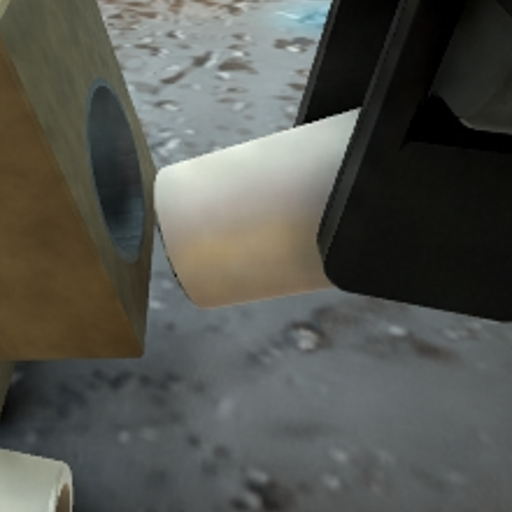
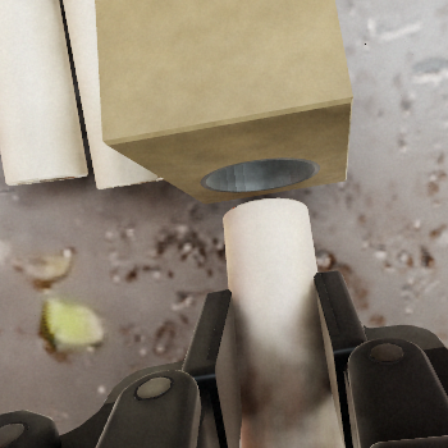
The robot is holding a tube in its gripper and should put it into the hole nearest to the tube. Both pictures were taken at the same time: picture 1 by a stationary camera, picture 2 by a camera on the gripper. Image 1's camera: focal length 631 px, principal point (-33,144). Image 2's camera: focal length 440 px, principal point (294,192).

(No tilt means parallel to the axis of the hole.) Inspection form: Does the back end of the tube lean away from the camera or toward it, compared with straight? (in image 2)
The back end leans 9° toward the camera.
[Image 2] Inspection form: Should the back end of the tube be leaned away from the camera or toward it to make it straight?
The back end should be leaned 9° away from the camera.
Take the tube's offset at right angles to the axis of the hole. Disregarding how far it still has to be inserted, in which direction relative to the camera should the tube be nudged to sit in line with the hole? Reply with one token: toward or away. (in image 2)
toward
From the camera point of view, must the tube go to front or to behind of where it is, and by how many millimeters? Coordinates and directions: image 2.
To front, 13.6 mm
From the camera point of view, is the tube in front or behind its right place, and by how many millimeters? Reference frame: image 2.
Behind, 13.6 mm
